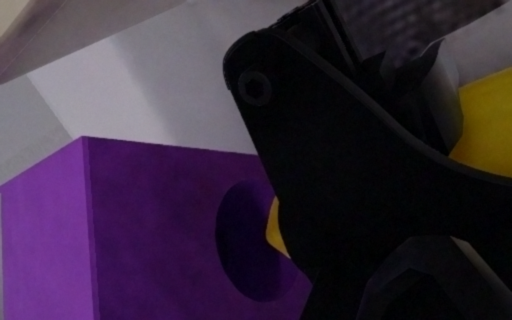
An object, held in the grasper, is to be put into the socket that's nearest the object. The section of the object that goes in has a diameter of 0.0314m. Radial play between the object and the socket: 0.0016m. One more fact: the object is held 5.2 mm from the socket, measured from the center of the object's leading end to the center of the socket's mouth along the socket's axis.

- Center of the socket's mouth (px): (261, 238)
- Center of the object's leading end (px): (267, 238)
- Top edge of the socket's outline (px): (249, 178)
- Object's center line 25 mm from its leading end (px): (353, 204)
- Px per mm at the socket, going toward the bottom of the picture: 3.6
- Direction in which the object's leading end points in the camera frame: [-0.86, 0.40, 0.32]
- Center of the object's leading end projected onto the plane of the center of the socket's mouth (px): (253, 241)
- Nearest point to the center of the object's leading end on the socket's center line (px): (275, 235)
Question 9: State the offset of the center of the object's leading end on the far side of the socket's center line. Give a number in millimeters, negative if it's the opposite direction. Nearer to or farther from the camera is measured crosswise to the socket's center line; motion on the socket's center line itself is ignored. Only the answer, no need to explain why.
-3.5
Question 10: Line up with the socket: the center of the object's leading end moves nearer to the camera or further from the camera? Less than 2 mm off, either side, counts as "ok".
Further
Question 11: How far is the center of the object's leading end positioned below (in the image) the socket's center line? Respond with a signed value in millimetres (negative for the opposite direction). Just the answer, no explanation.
0.3
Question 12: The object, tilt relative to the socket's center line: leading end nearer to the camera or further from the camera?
Nearer
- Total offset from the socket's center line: 3.5 mm
